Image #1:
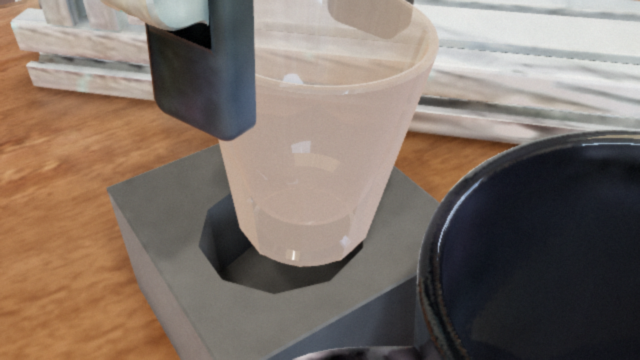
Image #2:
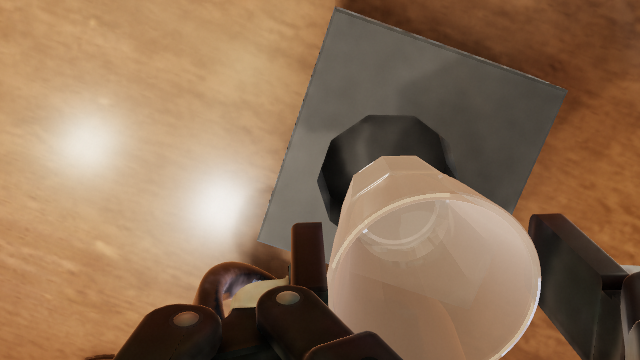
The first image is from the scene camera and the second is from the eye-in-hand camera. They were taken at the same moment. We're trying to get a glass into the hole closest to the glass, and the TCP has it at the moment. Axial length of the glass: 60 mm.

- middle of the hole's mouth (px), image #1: [282, 228]
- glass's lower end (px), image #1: [303, 222]
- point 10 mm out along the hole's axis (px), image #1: [280, 202]
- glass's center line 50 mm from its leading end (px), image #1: [314, 63]
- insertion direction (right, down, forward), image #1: [0.03, 0.76, 0.65]
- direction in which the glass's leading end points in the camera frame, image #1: [-0.07, 0.77, 0.64]
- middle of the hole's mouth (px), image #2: [388, 182]
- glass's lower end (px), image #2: [395, 203]
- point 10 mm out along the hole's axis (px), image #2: [390, 191]
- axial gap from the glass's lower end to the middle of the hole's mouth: 4 mm
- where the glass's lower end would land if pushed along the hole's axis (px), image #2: [394, 199]
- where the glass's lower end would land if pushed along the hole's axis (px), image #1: [304, 232]
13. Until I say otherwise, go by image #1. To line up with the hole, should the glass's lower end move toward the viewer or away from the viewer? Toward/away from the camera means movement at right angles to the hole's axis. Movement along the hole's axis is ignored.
away
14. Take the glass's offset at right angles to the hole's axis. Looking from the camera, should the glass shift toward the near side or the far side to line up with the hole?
Far side
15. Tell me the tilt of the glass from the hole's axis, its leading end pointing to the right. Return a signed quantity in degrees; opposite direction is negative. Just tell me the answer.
-6
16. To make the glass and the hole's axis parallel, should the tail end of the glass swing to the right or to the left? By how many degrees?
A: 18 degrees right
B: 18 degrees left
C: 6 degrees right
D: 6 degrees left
D
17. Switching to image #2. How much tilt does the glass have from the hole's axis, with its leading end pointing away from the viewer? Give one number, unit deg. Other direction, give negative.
-5
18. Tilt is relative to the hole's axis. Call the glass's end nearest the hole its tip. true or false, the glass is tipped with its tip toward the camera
true
